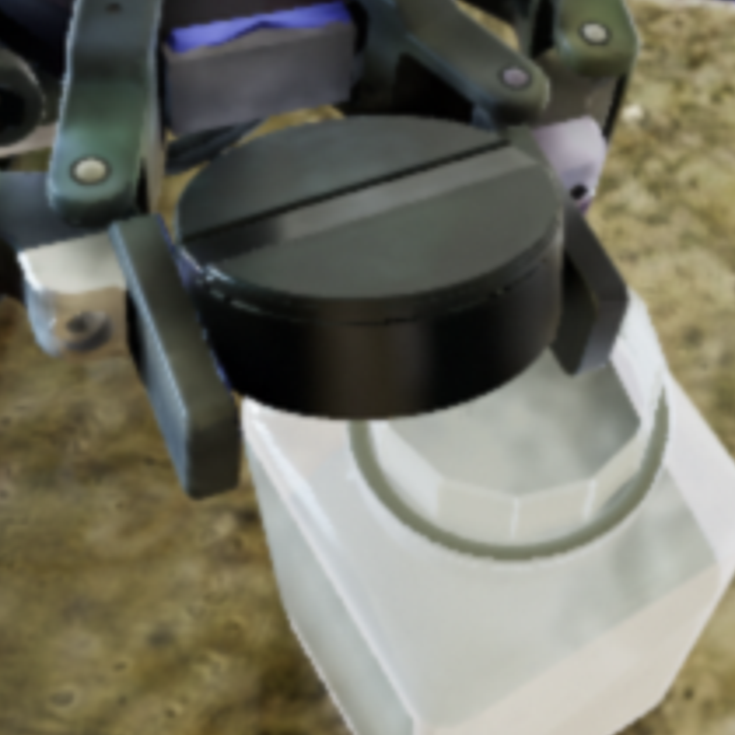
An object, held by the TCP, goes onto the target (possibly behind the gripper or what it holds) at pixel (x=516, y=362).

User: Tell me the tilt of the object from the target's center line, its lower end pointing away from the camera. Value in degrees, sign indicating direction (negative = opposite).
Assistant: -27
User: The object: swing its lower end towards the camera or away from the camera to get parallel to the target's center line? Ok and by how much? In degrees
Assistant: Away, 27°
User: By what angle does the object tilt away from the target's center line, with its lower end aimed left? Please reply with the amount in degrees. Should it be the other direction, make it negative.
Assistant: -4
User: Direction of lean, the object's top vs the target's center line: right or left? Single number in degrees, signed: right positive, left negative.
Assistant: -4
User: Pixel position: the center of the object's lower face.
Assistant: (377, 309)
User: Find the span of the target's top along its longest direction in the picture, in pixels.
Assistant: 300 px
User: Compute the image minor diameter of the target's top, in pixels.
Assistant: 264 px
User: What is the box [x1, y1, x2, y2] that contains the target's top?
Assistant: [363, 235, 664, 503]
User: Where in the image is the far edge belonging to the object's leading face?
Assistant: (395, 218)
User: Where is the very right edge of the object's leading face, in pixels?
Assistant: (560, 308)
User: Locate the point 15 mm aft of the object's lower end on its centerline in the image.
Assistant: (372, 223)
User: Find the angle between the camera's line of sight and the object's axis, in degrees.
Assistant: 57°
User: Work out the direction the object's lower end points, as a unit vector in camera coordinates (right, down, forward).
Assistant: [-0.03, 0.85, 0.53]
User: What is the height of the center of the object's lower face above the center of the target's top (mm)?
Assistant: 16 mm
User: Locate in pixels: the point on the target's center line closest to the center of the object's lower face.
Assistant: (523, 314)
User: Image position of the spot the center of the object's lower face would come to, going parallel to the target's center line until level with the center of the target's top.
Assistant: (379, 358)
